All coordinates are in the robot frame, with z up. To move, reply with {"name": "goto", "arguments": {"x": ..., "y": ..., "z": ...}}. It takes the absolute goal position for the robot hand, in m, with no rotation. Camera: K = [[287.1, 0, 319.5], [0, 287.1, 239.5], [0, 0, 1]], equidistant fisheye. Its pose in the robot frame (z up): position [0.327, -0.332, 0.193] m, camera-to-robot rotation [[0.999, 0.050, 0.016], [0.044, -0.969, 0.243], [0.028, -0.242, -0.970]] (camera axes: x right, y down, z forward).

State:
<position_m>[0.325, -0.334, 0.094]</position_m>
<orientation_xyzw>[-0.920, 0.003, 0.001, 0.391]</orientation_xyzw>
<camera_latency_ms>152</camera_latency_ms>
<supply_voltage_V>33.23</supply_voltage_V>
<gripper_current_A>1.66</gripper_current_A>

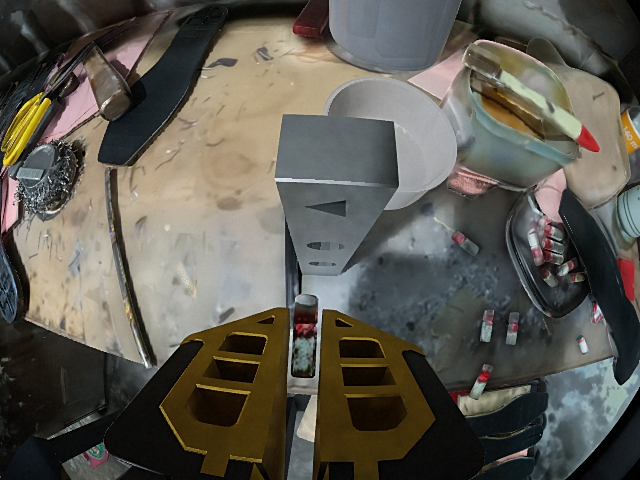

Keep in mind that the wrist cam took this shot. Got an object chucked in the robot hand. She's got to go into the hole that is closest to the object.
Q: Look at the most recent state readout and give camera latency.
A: 152 ms
